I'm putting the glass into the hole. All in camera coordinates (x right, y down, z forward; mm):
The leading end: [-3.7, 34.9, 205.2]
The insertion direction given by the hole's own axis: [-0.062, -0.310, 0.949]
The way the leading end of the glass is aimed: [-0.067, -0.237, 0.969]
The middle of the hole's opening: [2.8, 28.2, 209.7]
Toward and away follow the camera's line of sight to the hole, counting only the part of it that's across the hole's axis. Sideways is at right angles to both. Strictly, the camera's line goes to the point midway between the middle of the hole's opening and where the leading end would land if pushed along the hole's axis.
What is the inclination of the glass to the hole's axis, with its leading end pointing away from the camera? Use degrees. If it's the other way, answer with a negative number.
+4
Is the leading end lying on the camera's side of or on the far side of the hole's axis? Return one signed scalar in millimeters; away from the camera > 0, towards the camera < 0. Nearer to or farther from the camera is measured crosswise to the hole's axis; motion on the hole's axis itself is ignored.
+4.2
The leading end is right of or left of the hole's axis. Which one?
Left
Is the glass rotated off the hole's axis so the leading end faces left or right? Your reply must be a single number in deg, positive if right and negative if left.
-1
